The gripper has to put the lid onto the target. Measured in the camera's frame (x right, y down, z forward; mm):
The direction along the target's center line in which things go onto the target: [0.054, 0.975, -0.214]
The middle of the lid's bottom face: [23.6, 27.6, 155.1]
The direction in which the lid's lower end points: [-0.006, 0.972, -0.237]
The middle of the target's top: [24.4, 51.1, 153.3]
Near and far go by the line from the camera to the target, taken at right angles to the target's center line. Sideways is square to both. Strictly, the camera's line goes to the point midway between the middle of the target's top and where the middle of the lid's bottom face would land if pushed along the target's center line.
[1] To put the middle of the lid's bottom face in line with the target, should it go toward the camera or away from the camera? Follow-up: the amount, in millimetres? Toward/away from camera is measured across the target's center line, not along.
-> away, 3.2 mm
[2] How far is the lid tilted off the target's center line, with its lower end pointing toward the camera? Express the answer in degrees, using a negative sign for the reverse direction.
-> 2
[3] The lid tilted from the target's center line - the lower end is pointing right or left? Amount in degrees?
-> left, 3°
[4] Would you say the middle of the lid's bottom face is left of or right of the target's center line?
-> right
